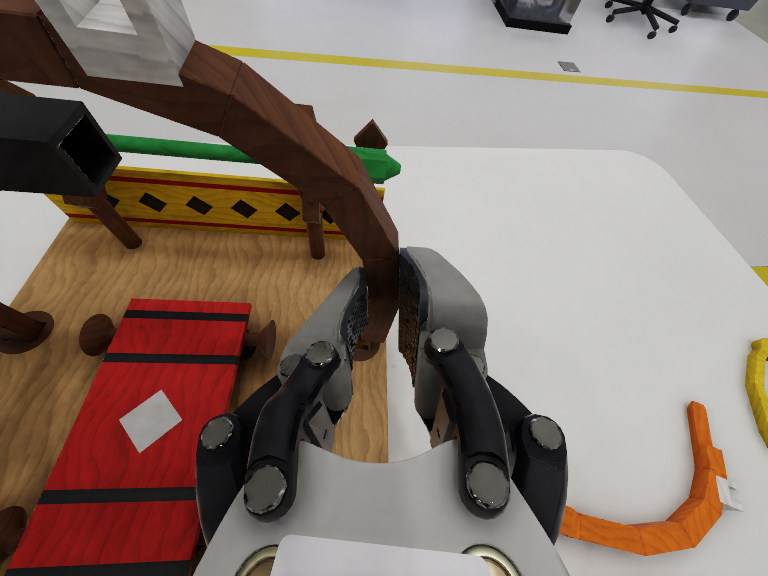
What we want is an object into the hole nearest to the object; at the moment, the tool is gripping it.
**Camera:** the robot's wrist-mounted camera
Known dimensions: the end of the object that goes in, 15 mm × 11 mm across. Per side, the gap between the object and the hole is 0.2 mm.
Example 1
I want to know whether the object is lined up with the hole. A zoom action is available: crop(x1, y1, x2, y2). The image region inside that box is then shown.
crop(320, 280, 420, 380)
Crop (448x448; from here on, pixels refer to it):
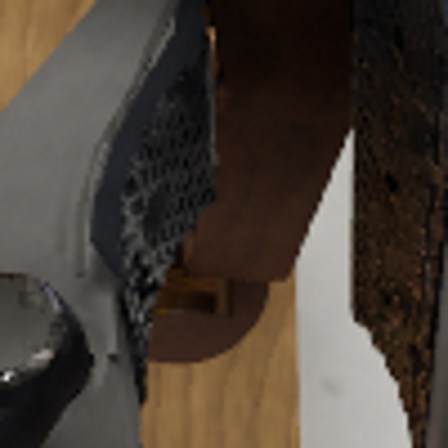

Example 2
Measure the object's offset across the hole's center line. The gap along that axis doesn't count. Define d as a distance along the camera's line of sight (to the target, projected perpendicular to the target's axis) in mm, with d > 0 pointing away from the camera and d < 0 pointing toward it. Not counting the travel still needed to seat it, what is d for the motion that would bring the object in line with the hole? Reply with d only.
-2

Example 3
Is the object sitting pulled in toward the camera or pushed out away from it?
Pushed out away from the camera, 2 mm.

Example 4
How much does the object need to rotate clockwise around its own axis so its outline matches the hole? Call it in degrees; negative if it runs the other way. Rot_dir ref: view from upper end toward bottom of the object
0

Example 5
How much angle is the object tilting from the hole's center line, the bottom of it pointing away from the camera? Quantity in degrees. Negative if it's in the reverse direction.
+4

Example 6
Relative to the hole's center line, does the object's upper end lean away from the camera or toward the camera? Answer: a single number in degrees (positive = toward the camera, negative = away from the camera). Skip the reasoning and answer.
+4
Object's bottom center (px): [234, 251]
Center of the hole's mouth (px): [177, 273]
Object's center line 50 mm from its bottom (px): [272, 115]
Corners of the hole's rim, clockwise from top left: [126, 233], [231, 237], [230, 313], [122, 309]
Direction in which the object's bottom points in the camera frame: [-0.12, 0.45, 0.89]
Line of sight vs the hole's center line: 21°
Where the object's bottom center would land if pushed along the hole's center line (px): [230, 267]
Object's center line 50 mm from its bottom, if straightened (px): [271, 90]
